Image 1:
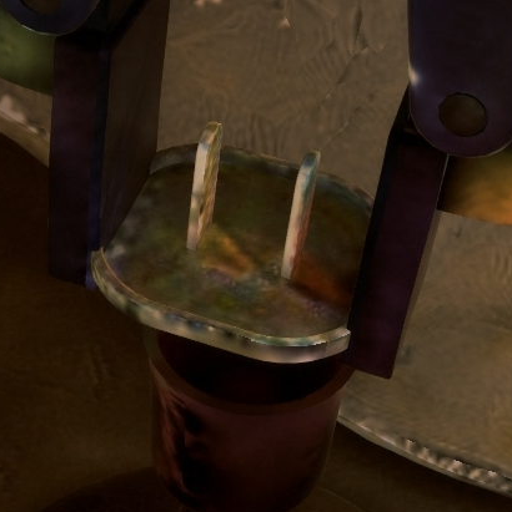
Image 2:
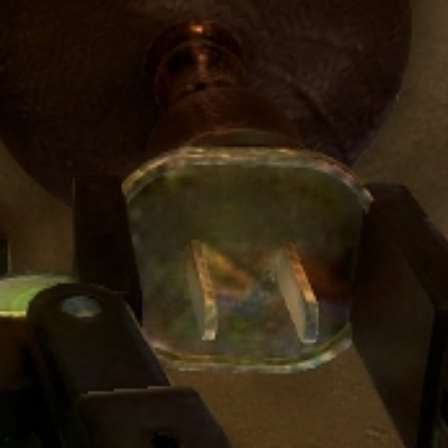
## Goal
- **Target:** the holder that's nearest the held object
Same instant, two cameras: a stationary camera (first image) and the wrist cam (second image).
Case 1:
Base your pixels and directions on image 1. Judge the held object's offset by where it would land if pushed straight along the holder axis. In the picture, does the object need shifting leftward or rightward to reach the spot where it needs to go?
It needs shifting rightward.

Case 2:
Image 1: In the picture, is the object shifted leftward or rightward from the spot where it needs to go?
It's shifted leftward.

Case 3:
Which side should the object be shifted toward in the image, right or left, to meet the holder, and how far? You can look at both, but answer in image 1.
Right, 2 mm

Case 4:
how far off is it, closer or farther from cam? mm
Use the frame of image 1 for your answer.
farther, 1 mm

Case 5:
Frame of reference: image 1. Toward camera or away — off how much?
1 mm away from the camera.

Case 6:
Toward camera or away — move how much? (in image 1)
1 mm toward the camera.
